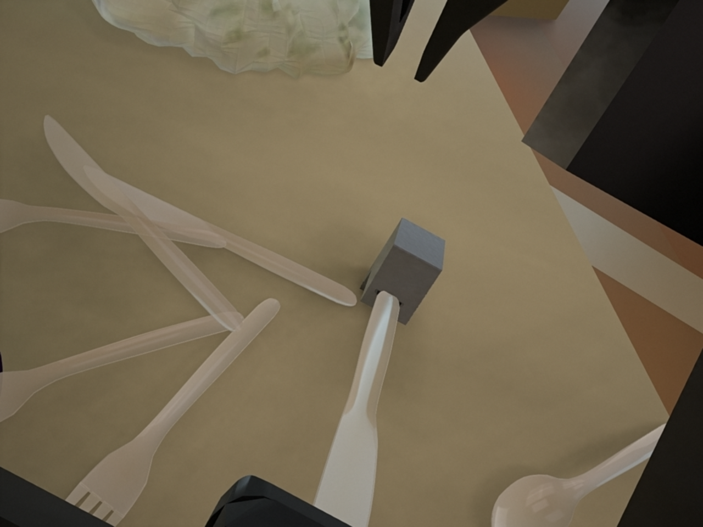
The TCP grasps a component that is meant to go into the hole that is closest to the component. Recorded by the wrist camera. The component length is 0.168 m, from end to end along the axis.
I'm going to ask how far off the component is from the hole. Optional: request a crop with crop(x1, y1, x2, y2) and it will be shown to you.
crop(340, 260, 440, 360)
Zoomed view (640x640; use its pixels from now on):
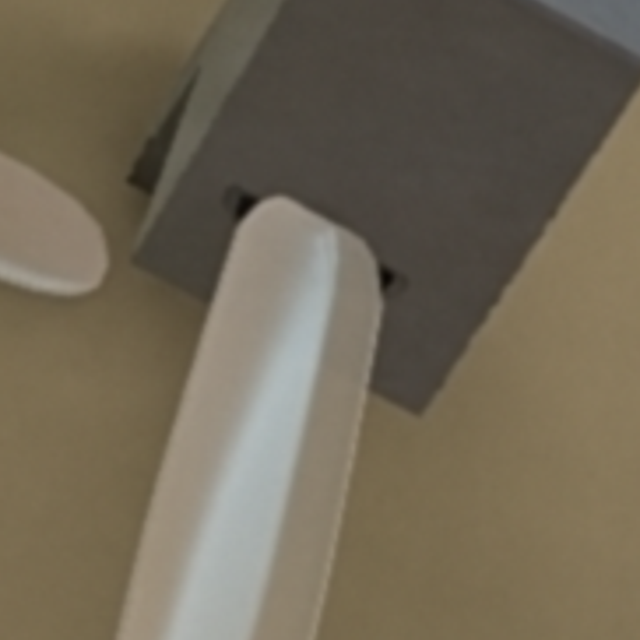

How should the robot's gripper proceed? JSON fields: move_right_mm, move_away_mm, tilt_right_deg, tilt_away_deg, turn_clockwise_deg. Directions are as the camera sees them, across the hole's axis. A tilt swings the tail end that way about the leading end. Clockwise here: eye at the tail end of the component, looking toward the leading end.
{"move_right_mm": 0.0, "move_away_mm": 3.5, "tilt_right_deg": -1, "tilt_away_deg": 2, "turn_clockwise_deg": 0}
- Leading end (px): [317, 217]
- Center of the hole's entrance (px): [307, 253]
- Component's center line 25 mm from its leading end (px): [278, 379]
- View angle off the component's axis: 27 degrees
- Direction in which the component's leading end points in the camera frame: [0.17, -0.39, 0.91]
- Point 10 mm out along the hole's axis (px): [289, 320]
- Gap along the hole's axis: 0.6 mm
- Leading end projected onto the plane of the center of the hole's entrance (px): [318, 213]
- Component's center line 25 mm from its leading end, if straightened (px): [269, 390]
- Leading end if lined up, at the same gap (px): [306, 257]
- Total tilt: 2 degrees
